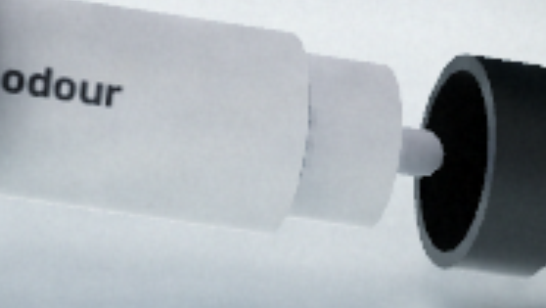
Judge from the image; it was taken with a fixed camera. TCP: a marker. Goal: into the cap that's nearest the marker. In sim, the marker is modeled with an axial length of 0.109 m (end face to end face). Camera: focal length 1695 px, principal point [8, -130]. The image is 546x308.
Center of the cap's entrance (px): [452, 160]
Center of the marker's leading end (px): [442, 156]
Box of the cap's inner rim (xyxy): [419, 69, 488, 251]
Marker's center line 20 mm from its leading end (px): [191, 119]
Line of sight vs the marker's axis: 69°
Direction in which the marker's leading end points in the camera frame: [0.98, 0.16, 0.10]

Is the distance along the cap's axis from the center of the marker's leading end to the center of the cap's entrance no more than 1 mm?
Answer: Yes
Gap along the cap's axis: 1 mm
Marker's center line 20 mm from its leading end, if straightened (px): [190, 118]
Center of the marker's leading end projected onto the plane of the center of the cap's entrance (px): [450, 157]

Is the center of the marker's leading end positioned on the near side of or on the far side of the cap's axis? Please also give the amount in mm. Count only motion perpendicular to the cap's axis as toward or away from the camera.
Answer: Far side, 1 mm

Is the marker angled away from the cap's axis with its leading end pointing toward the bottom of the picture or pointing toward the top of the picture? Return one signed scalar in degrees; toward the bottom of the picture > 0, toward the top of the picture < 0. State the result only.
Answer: 0

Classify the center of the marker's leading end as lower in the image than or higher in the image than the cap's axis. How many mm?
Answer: 0 mm

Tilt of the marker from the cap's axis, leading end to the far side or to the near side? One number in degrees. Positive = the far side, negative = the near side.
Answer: 1
